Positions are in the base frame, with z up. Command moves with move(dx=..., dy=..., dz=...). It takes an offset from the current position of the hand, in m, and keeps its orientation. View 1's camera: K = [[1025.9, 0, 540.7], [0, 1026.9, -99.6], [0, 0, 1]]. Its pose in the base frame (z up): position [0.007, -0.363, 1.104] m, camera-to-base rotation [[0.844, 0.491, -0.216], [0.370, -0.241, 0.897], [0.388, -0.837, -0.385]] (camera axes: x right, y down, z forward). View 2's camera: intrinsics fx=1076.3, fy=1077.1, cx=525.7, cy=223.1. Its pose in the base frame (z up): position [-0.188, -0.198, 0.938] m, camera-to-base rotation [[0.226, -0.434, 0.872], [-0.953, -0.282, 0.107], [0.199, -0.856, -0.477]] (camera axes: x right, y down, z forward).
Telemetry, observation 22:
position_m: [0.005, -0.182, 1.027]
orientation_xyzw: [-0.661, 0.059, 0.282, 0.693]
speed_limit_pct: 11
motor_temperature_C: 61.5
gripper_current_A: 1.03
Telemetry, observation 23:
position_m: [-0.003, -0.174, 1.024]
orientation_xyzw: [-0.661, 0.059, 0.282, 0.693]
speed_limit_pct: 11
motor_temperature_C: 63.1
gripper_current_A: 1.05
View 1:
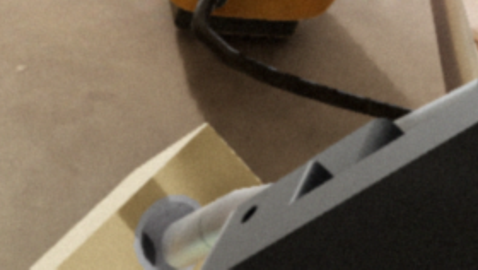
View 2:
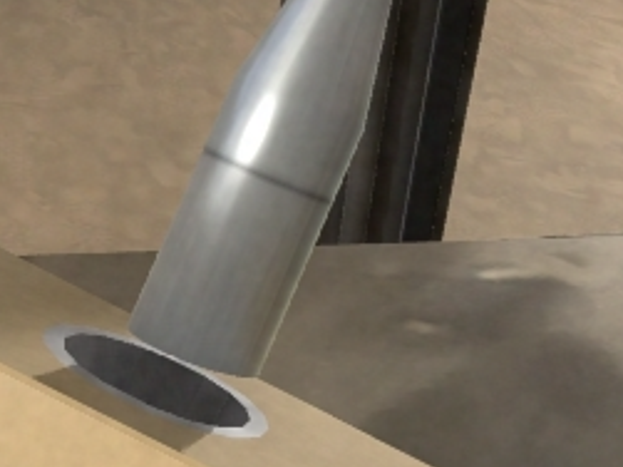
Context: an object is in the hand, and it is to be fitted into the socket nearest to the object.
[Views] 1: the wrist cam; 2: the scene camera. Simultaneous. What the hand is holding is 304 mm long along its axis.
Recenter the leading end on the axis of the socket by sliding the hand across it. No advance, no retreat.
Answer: move(dx=-0.003, dy=0.001, dz=0.002)
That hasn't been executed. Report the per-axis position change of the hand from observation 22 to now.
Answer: [-0.008, 0.008, -0.003]
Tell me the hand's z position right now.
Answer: 1.024 m
